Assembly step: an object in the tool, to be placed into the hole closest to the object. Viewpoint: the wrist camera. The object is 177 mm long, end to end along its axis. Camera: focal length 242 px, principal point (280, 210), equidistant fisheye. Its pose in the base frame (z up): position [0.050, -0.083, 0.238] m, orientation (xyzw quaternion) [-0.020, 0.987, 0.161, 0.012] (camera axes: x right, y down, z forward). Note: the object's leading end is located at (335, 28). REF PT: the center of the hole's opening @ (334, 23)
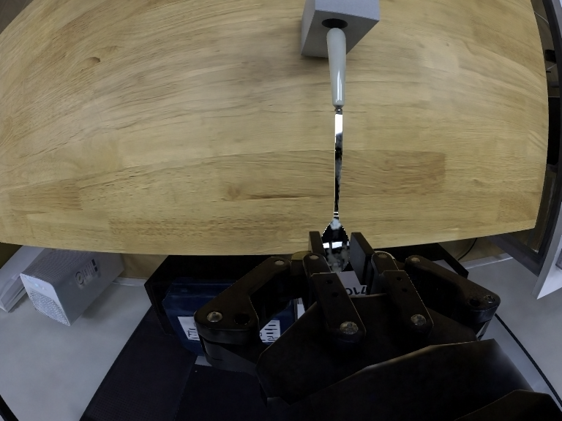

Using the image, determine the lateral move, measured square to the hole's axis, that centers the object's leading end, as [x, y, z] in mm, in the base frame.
[0.9, 0.0, 1.5]

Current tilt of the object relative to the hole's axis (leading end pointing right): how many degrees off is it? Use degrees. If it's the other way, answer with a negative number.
-3

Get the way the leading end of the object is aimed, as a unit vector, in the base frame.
[0.03, -0.99, -0.10]

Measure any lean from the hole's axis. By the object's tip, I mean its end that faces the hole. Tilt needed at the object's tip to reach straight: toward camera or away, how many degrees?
Toward, 6°

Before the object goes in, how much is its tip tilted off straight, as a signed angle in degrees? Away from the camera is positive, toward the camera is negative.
+6°

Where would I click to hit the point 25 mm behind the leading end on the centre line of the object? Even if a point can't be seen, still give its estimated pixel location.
(337, 58)

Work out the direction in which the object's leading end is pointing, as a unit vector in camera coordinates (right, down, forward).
[0.01, -0.98, -0.22]

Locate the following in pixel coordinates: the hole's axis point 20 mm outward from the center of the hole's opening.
(334, 47)

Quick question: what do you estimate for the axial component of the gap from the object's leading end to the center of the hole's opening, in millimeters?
3.5

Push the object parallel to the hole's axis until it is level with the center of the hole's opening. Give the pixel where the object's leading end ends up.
(335, 24)
